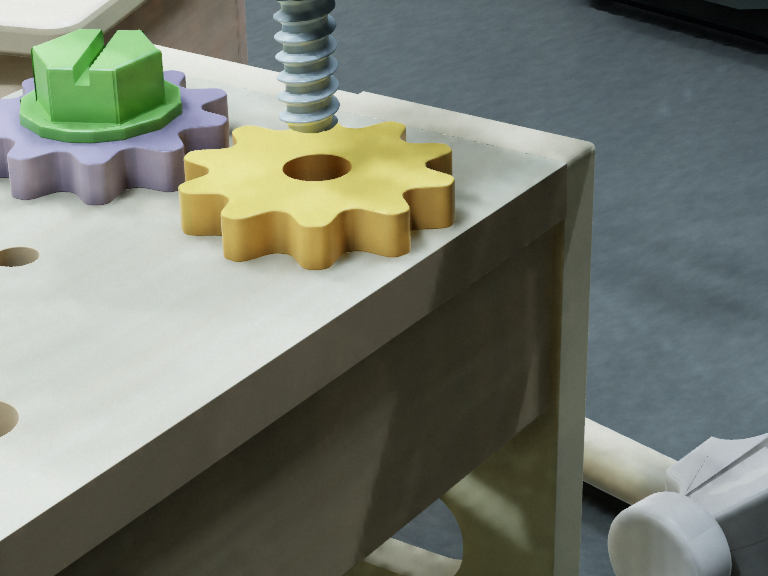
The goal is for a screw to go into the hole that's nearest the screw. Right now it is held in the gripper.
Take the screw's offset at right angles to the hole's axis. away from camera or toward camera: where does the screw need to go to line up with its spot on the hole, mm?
away from camera, 1.4 mm
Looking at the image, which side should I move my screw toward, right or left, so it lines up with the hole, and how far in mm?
Right, 1.0 mm
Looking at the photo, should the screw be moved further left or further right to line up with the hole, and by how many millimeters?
Further right, 1.0 mm
